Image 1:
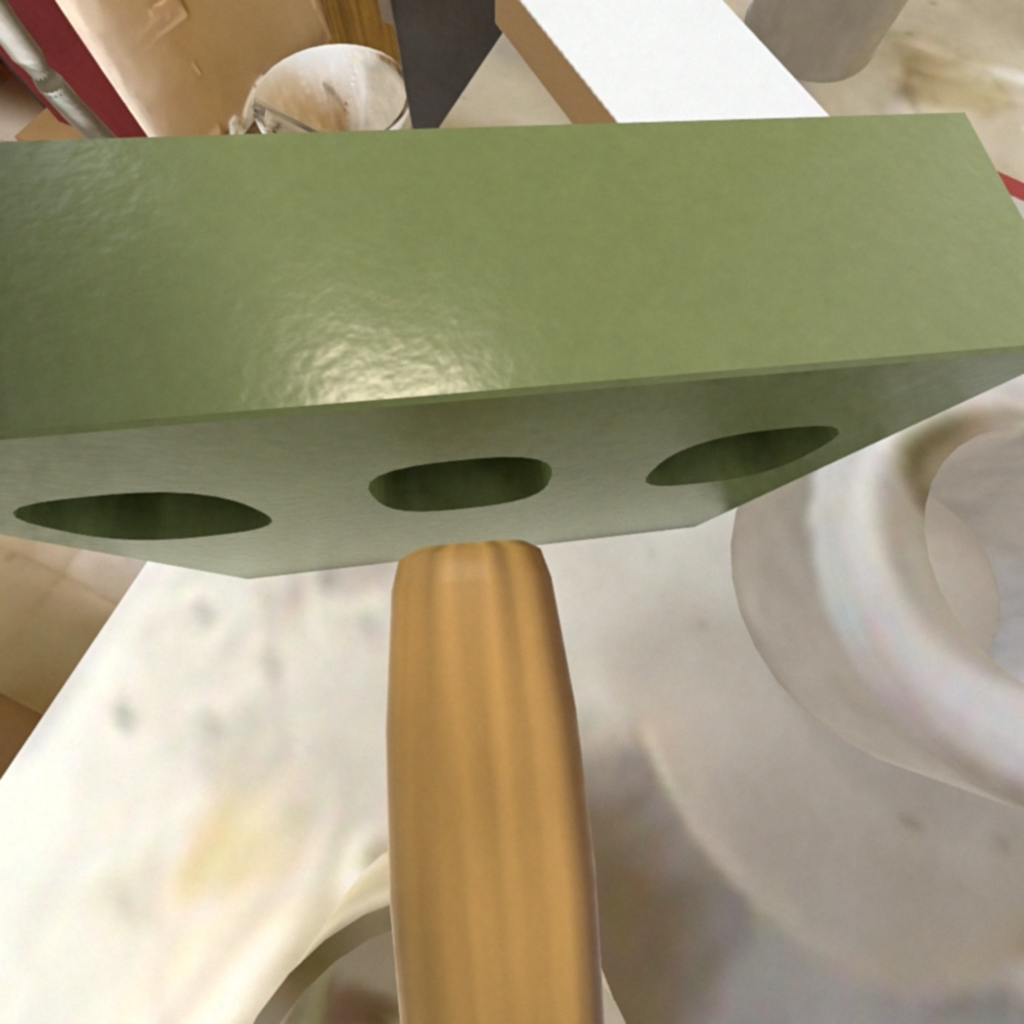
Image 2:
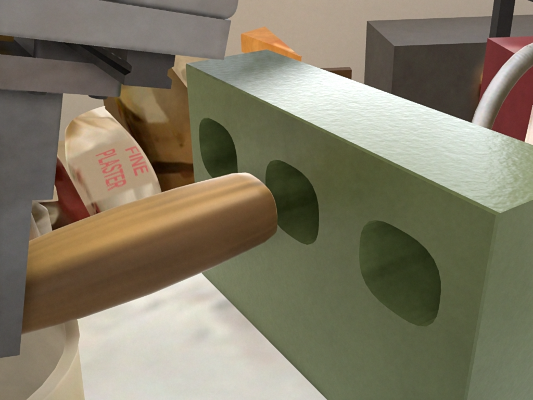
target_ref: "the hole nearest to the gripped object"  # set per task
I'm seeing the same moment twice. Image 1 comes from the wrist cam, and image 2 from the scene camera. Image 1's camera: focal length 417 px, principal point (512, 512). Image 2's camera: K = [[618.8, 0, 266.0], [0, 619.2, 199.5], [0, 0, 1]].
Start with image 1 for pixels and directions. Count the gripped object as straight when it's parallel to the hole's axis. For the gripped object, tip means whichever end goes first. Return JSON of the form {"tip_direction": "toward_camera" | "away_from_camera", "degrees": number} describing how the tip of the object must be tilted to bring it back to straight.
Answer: {"tip_direction": "away_from_camera", "degrees": 4}
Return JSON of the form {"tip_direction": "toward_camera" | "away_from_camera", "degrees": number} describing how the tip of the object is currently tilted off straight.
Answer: {"tip_direction": "toward_camera", "degrees": 4}
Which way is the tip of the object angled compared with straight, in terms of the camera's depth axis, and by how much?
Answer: Toward the camera, 4°
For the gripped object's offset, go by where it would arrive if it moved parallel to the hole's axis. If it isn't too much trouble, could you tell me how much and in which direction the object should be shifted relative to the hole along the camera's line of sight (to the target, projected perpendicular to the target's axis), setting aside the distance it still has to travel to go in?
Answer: 3 mm away from the camera
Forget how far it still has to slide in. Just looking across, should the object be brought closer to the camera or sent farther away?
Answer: farther away
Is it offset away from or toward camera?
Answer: Toward
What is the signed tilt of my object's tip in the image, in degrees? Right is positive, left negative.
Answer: 2°
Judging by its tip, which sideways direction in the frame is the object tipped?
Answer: Right
